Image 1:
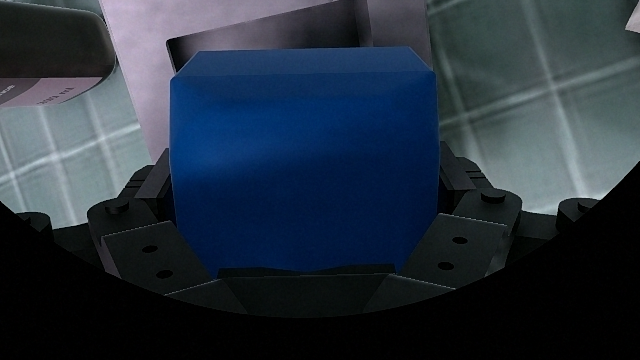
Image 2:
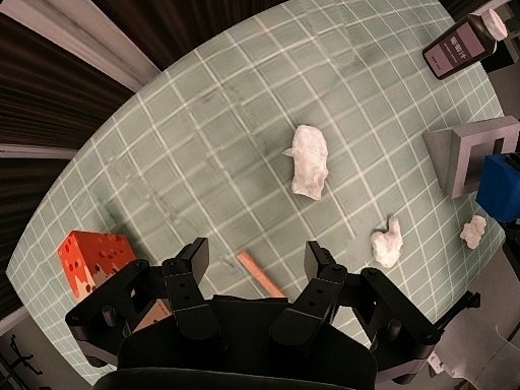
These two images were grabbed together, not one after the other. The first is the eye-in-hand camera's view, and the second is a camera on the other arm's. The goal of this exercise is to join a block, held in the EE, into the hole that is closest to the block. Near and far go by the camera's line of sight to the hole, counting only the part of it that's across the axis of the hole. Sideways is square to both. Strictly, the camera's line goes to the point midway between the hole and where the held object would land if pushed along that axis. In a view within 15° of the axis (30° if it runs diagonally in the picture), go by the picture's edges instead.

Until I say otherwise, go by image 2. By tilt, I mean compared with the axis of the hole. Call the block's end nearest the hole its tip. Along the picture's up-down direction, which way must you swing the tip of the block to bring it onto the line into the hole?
Upward
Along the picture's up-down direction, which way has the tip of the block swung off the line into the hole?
Downward
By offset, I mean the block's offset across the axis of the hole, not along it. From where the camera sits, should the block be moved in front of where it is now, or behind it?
behind
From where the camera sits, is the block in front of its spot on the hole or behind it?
in front
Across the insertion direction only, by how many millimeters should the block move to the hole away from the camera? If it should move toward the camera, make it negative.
+2.6 mm
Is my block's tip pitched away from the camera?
Yes.
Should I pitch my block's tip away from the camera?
No.
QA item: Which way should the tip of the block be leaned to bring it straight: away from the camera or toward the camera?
The tip should be leaned 5.5° toward the camera.
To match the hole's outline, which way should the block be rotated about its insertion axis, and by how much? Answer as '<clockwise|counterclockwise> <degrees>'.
counterclockwise 9.6
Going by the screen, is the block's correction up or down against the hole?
The correction is up on the screen.
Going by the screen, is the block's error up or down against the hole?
The error is down on the screen.
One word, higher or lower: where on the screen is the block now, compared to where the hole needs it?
lower
